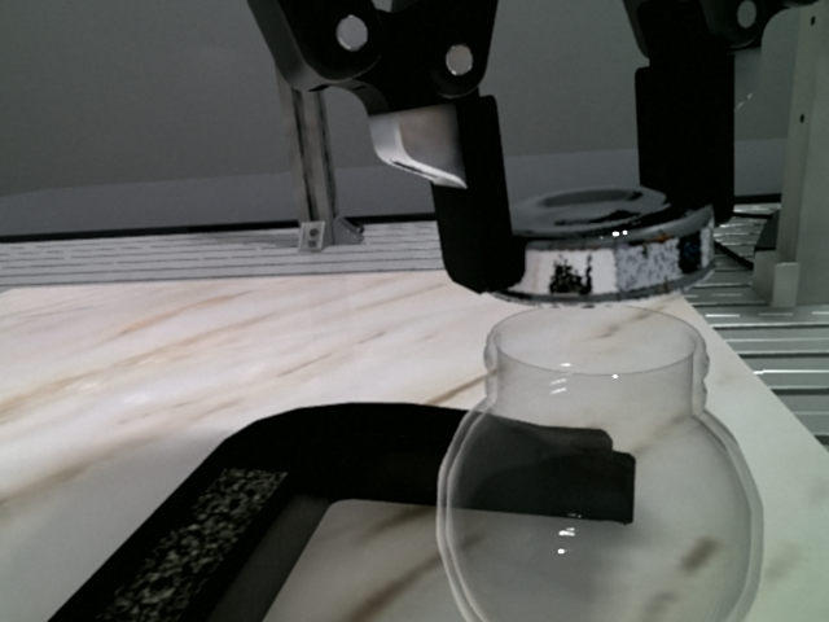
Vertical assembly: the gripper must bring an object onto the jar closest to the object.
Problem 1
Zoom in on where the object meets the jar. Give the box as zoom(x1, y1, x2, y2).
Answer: zoom(350, 0, 790, 440)
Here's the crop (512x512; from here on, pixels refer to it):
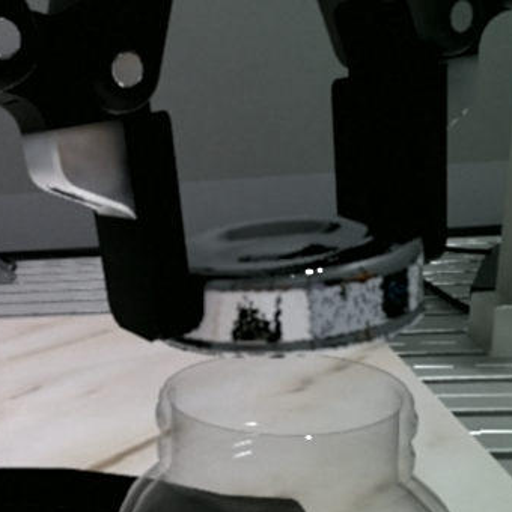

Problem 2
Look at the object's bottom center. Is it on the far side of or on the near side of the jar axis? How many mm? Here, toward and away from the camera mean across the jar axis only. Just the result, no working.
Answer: Far side, 7.4 mm

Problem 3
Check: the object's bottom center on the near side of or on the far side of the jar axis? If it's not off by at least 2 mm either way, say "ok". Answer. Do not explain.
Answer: Far side

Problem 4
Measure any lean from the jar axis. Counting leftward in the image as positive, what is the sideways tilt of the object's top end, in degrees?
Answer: 3°

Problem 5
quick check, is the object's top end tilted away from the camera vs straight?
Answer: no

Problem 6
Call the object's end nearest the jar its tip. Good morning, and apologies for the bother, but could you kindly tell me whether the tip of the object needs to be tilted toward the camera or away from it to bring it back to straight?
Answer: Toward

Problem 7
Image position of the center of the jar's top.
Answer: x=280, y=388

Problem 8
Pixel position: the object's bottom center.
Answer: x=278, y=311

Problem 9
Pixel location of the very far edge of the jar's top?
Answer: x=280, y=351

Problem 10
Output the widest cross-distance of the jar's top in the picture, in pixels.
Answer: 256 px

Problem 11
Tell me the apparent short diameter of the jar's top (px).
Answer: 87 px

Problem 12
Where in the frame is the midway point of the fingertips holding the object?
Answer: x=279, y=307

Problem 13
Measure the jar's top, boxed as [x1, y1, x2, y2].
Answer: [157, 352, 413, 439]

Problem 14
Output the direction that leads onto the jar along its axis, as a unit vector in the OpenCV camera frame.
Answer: [0.08, 0.95, 0.31]

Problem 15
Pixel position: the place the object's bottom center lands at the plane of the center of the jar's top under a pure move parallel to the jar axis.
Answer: x=278, y=375

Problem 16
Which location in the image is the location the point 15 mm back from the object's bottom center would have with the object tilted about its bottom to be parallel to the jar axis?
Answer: x=279, y=236

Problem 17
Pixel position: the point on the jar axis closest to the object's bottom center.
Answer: x=281, y=321
